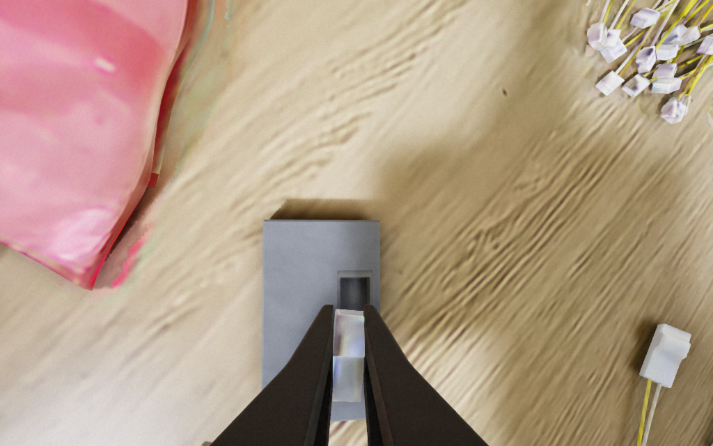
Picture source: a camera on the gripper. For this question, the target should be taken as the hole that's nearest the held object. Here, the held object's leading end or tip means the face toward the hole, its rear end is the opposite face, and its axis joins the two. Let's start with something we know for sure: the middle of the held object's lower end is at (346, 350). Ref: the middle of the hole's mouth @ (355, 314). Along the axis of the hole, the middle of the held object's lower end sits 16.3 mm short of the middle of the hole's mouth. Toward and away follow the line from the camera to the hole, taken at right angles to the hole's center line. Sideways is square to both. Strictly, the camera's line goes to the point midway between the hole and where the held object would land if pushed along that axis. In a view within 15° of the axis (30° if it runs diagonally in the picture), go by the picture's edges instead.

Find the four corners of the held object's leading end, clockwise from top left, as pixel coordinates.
(335, 308), (366, 311), (357, 391), (326, 390)
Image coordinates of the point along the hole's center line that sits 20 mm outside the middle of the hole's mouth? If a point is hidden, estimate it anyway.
(365, 328)
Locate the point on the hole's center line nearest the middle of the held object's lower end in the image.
(362, 325)
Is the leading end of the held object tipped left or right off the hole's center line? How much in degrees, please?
2 deg right
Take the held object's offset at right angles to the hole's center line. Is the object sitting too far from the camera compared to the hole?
Yes
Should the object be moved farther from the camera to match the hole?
No
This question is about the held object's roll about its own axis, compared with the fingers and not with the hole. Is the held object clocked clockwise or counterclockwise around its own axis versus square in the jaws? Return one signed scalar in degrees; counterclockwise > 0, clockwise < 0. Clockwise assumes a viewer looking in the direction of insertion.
-6
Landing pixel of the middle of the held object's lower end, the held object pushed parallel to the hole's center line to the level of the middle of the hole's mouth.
(340, 335)
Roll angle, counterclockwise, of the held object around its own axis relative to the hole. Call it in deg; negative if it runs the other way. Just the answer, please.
-6
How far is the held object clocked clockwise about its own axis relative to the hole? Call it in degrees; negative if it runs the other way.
+6
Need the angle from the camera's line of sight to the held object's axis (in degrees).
21
